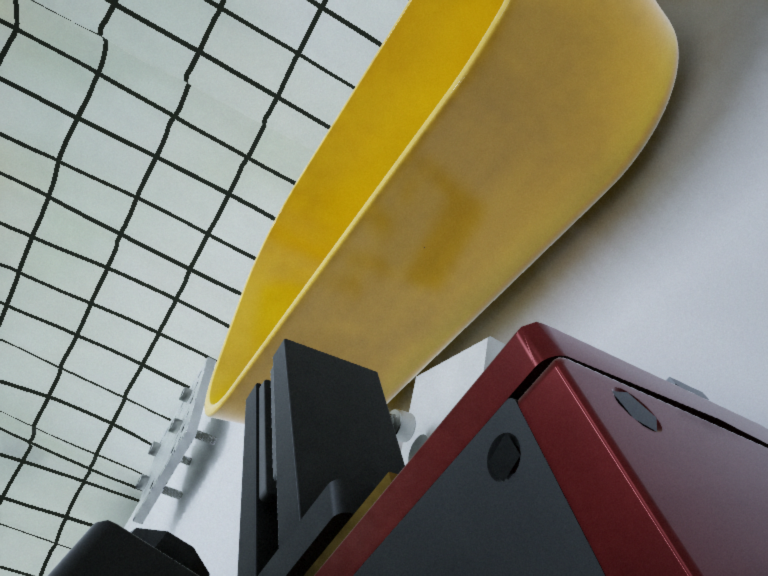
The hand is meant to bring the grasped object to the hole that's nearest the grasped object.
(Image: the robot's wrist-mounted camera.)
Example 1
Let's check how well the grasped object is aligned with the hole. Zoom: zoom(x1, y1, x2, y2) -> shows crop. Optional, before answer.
zoom(360, 390, 460, 490)
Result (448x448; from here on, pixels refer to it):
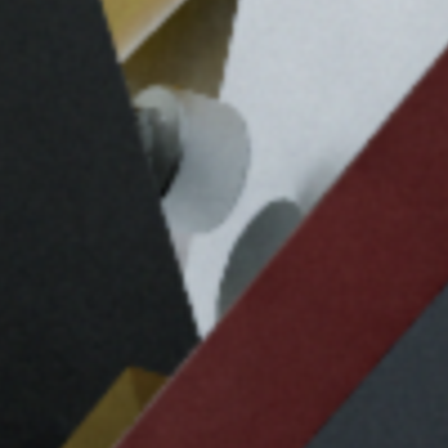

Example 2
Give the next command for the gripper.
Swing the grasped object's tail end 6° up in the image and 7° away from the camera, pivoting on its leading end. Shift the grasped object 4.9 mm down in the image and 2.0 mm away from the camera. Then slide it straight in.
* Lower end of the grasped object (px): [214, 170]
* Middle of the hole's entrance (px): [260, 274]
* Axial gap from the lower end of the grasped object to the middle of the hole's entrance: 6.7 mm
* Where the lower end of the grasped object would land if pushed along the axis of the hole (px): [301, 208]
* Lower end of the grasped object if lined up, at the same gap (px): [173, 237]
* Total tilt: 9°
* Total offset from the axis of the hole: 5.3 mm
